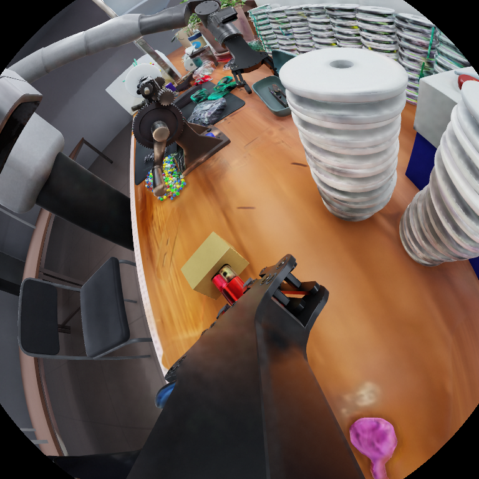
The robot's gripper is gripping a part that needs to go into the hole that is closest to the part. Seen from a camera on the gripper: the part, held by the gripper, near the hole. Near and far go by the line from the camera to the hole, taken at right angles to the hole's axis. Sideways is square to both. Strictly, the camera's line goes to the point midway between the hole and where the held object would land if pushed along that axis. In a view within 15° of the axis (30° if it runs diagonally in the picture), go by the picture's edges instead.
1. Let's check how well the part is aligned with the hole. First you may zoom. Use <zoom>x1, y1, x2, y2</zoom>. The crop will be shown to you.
<zoom>180, 230, 280, 330</zoom>
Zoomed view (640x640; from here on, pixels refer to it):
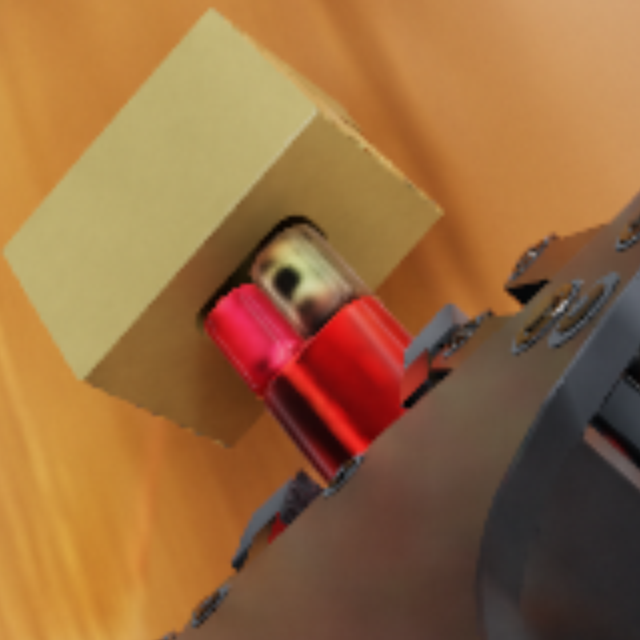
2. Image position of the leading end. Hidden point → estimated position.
[259, 278]
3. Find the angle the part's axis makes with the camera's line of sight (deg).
53°
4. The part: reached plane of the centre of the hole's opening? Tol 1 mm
yes
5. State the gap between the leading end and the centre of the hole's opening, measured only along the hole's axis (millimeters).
0.8 mm
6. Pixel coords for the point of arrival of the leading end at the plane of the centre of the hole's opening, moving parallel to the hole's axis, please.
[256, 275]
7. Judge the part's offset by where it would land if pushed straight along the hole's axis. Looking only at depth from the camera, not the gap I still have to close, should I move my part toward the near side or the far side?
Toward the far side.
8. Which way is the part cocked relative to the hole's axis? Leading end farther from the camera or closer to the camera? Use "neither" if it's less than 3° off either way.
closer
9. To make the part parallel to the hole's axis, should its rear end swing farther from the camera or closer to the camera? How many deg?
closer, 5°
